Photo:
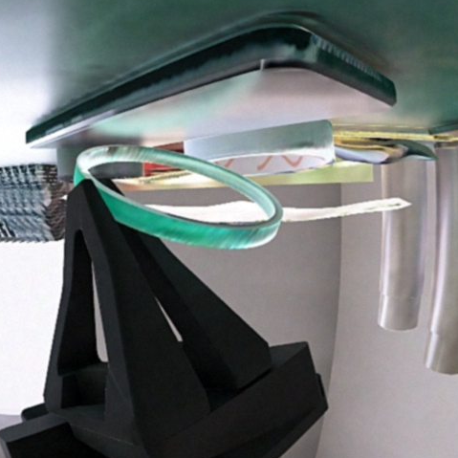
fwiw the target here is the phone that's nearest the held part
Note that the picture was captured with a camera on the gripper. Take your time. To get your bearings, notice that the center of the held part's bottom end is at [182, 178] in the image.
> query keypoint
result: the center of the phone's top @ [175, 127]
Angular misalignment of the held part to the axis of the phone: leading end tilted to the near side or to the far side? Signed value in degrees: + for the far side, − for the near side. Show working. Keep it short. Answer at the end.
If it were straight, the held part would be seen about 89° from end-on
It's seen about 107° from end-on
Its rear end leans 107 - 89 = 18° to the far side, so its leading end points to the near side
Answer: -18

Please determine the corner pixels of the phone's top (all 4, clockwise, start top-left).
[22, 149], [290, 58], [403, 110], [141, 149]

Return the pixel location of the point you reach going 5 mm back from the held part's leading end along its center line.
[179, 190]

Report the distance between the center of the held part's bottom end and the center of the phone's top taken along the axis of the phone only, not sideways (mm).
20.1

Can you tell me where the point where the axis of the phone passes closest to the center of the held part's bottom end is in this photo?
[178, 178]

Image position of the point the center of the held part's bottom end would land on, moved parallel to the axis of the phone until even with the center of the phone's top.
[179, 127]

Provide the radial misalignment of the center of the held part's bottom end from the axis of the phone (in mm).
1.6
